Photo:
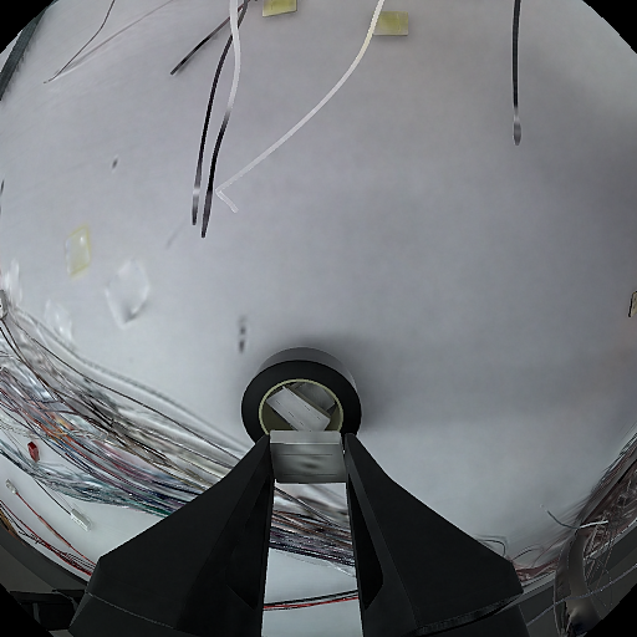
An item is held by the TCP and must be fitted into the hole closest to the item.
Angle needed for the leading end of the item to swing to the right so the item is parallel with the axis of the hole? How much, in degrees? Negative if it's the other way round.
1
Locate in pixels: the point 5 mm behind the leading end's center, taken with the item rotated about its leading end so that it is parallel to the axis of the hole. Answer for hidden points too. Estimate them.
(309, 458)
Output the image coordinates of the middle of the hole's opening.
(300, 417)
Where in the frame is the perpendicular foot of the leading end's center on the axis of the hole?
(296, 450)
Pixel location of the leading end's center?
(309, 450)
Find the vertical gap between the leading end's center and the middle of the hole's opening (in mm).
26
